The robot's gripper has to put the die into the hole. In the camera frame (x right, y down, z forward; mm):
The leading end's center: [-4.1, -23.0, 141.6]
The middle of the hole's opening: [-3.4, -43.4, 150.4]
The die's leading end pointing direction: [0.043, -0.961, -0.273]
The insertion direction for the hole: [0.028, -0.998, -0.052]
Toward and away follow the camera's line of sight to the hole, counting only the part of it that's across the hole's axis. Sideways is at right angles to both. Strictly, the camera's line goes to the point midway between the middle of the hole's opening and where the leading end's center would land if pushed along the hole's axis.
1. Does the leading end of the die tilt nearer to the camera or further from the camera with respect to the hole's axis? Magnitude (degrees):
Nearer, 13 degrees
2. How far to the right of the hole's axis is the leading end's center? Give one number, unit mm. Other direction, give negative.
-0.5
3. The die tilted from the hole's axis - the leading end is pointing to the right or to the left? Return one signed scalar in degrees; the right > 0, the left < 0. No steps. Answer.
1
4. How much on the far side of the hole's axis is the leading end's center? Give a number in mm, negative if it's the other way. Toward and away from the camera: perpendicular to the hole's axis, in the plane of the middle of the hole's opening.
-9.8
